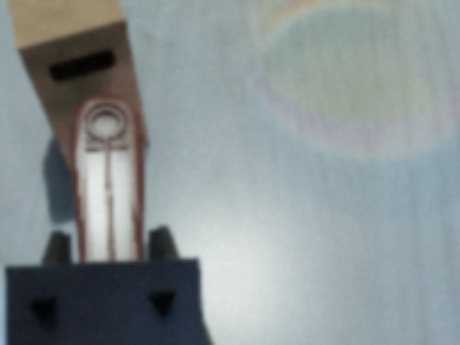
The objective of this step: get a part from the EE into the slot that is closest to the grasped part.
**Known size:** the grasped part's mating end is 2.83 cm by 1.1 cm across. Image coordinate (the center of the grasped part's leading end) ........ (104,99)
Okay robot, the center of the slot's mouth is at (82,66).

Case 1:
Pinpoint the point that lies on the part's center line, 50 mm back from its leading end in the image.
(109,210)
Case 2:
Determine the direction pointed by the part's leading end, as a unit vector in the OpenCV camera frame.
[-0.06, -0.86, 0.50]
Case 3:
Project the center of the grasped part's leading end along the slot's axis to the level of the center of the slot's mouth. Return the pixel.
(94,63)
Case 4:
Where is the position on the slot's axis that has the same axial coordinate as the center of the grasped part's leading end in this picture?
(92,101)
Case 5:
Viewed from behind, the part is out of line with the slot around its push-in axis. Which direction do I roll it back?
Counterclockwise
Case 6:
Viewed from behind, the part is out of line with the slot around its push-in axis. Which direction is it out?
Clockwise
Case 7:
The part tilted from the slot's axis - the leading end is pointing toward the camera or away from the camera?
toward
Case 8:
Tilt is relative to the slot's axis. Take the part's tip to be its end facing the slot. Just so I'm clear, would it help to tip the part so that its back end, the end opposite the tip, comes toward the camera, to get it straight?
Yes
